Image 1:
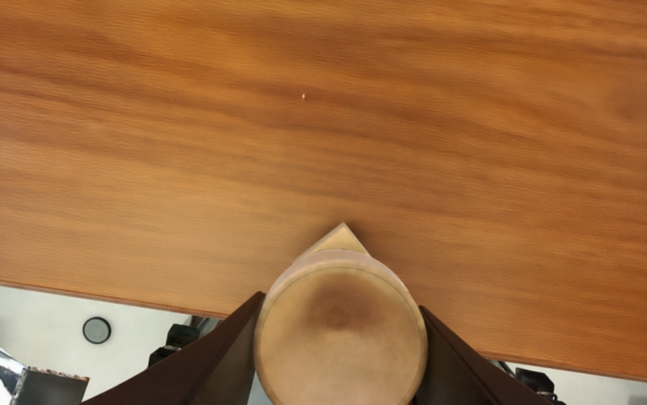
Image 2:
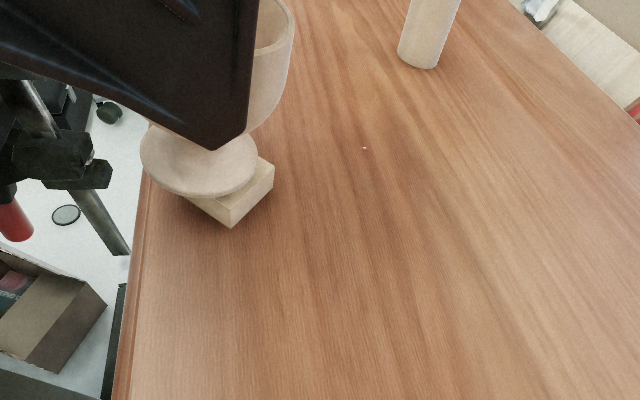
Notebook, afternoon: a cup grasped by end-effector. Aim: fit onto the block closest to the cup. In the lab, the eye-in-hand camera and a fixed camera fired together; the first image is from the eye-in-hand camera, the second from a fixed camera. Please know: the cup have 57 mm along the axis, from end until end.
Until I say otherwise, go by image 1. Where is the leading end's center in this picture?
(334, 298)

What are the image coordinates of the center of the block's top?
(338, 274)

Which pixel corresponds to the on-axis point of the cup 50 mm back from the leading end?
(339, 340)

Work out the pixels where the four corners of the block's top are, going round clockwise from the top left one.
(289, 268), (344, 225), (387, 279), (331, 321)

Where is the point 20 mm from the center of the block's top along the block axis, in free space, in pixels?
(338, 288)

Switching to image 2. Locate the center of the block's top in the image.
(225, 167)

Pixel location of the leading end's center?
(201, 156)

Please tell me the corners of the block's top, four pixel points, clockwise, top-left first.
(170, 169), (222, 132), (276, 166), (229, 209)

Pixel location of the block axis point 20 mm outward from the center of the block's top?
(223, 130)

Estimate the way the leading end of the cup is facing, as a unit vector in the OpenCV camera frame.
[-0.28, 0.58, 0.76]

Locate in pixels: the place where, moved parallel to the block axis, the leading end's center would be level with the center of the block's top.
(203, 167)

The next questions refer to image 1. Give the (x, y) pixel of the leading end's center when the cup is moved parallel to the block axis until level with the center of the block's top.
(334, 293)

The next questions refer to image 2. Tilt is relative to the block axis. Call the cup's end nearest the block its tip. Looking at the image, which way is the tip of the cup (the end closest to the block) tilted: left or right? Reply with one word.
left

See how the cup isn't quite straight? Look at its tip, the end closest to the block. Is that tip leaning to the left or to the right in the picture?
Left

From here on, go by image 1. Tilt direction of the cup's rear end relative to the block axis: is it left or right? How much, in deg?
right, 1°
